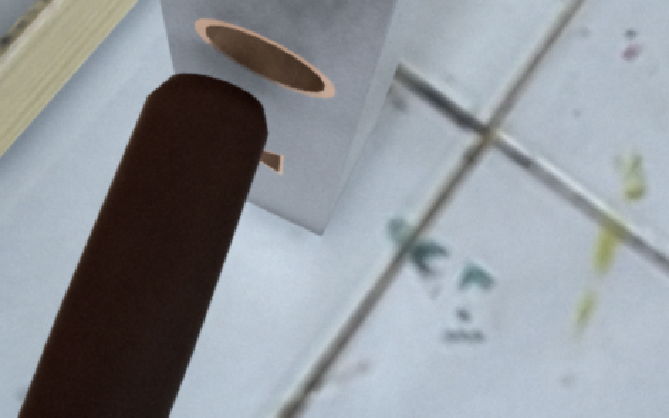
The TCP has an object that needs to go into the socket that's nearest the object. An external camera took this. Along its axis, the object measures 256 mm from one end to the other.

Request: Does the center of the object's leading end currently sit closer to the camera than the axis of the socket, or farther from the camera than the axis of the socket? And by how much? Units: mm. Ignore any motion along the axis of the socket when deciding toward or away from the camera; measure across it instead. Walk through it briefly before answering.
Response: Leading end at (216, 96), socket at (265, 59)
Gap along the axis ≈ 7.5 mm
Pushed straight in, it lands at (233, 65)
Its miss has a component of 20.1 px farther from the camera
Scale that way ≈ 1.52 px/mm
Offset = 20.1 / 1.52 = 13.2 mm
Answer: farther, 13.2 mm
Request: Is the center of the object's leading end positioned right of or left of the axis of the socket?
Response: left
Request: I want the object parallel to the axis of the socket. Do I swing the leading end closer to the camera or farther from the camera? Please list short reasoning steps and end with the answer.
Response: If it were straight, the object would be seen about 75° from end-on
It's seen about 64° from end-on
Its rear end leans 75 - 64 = 11° closer to the camera, so its leading end points farther from the camera
Answer: closer
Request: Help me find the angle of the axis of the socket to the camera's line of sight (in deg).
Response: 72°
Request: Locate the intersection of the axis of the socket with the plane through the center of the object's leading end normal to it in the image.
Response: (247, 92)
